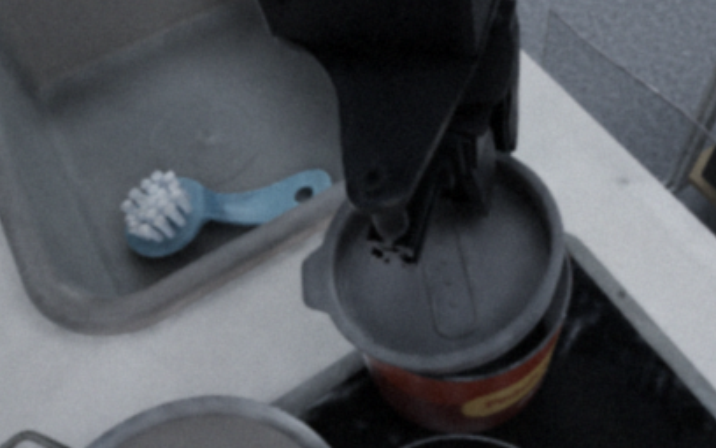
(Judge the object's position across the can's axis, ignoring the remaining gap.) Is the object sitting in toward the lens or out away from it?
in

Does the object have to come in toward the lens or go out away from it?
out

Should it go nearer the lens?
No

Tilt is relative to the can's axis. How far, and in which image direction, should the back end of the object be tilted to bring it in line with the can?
13° to the right

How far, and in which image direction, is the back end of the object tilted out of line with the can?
13° to the left

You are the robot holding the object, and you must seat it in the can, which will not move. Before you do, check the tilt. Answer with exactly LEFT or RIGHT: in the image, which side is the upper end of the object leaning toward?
LEFT

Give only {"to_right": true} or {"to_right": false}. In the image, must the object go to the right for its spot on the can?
{"to_right": true}
